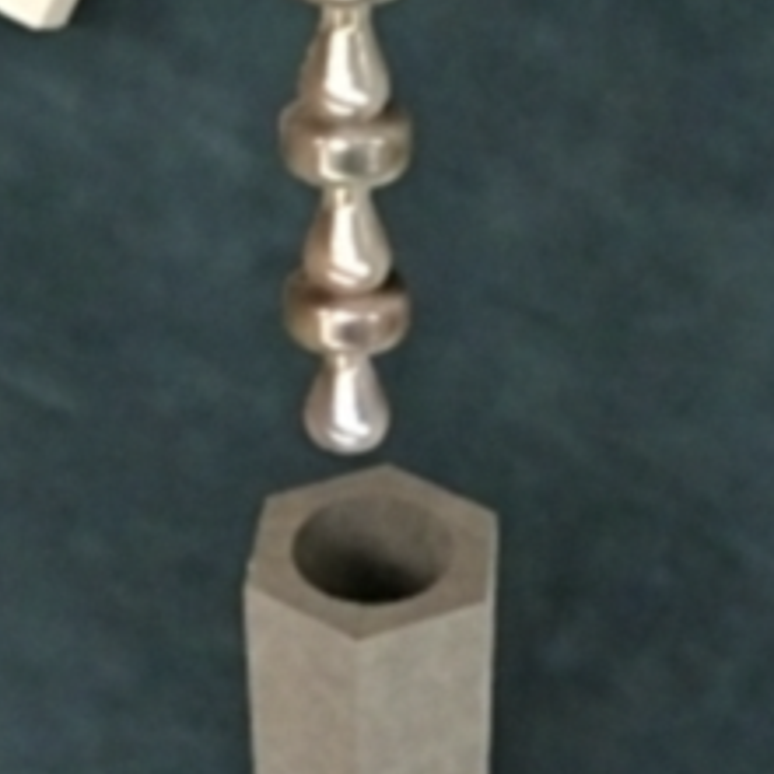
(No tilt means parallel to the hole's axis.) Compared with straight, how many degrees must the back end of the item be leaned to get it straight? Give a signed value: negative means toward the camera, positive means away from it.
-8°

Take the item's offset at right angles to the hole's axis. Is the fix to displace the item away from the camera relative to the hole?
No

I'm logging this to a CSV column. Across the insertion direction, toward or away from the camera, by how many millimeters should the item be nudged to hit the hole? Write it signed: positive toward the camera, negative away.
4.9

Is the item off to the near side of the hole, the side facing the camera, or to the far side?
far

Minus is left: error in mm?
-2.2 mm

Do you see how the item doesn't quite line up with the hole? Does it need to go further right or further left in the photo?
It needs to go further right.

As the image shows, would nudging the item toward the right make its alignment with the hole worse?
No
